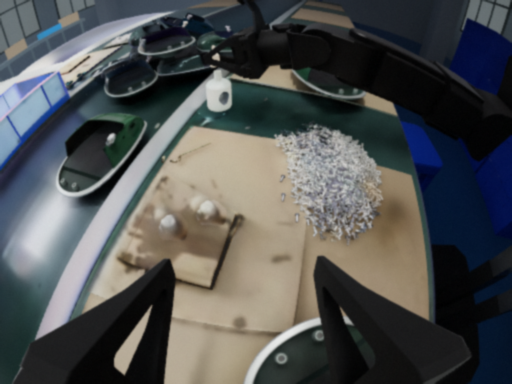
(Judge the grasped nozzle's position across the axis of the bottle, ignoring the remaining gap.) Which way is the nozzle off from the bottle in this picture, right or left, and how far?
Left, 3 mm
